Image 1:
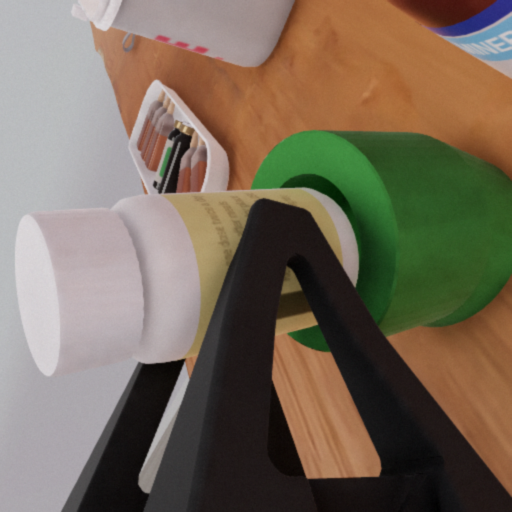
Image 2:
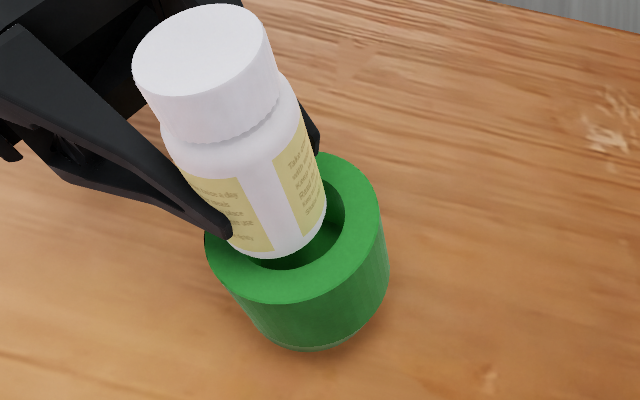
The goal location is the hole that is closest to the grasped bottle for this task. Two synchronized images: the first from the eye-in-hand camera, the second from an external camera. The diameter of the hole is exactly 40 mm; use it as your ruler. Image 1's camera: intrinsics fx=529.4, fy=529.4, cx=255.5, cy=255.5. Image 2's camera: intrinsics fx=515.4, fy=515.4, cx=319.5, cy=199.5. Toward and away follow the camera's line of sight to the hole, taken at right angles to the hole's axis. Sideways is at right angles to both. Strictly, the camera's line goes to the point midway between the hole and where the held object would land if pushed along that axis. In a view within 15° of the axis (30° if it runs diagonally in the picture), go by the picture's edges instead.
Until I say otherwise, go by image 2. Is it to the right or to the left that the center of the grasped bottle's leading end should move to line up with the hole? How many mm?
4 mm right
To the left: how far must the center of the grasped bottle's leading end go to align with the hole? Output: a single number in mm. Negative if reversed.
-4
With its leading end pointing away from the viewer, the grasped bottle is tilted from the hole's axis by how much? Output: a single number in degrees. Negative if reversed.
1
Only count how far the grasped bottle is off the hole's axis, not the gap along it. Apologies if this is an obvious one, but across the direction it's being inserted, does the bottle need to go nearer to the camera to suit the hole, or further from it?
nearer
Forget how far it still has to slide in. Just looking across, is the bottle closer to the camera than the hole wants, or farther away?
farther away
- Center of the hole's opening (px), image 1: [308, 243]
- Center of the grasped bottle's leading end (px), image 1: [314, 255]
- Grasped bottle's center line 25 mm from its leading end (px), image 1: [240, 265]
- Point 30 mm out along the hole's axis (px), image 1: [220, 256]
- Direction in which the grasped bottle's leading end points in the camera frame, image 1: [0.81, -0.11, 0.58]
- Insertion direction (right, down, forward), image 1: [0.80, -0.12, 0.59]
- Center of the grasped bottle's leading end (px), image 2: [275, 215]
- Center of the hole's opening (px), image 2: [289, 219]
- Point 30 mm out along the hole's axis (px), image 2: [265, 167]
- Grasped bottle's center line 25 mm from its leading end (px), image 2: [255, 172]
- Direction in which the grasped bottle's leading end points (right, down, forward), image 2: [0.18, 0.55, 0.81]
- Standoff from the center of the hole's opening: 1 mm
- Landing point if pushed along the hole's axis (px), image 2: [276, 217]
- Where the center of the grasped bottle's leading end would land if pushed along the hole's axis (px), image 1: [317, 254]
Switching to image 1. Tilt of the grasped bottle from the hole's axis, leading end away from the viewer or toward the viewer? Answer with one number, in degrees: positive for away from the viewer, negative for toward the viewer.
-1
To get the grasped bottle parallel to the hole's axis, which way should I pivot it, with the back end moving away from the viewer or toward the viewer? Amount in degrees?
1° toward
